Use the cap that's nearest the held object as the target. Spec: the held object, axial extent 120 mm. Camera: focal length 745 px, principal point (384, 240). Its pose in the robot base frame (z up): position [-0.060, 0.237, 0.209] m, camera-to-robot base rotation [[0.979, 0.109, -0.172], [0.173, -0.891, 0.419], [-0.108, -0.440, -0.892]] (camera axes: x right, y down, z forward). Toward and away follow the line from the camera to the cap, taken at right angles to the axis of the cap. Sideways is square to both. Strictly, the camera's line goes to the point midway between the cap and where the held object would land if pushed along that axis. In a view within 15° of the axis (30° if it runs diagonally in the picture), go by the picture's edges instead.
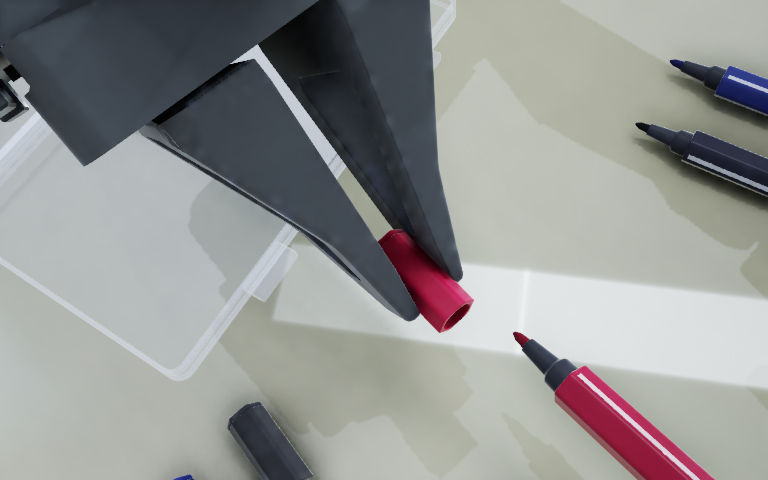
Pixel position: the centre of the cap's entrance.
(456, 316)
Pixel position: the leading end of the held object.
(513, 332)
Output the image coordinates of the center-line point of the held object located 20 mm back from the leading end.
(577, 390)
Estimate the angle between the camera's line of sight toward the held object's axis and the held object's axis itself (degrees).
70
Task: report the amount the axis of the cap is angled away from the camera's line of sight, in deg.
76
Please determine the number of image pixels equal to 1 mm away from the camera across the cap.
1.0
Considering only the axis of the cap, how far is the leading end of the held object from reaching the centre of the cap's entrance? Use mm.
11.6 mm
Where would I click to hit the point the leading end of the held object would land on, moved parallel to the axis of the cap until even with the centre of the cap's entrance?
(478, 297)
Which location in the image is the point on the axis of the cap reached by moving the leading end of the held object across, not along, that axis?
(491, 351)
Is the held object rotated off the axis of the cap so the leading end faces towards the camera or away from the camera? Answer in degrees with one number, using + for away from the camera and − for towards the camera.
10
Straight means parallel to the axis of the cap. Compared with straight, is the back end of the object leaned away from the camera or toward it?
Toward the camera
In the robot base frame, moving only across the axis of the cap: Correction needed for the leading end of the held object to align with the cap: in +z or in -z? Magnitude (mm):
0.3 mm +z
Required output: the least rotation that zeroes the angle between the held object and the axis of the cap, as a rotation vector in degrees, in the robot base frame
[7, 8, 1]
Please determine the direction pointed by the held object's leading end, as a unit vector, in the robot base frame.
[-0.76, 0.63, -0.16]
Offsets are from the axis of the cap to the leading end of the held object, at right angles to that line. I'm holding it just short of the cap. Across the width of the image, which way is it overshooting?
To the right.
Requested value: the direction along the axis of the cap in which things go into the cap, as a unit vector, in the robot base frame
[-0.77, 0.63, 0.03]
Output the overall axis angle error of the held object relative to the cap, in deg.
10
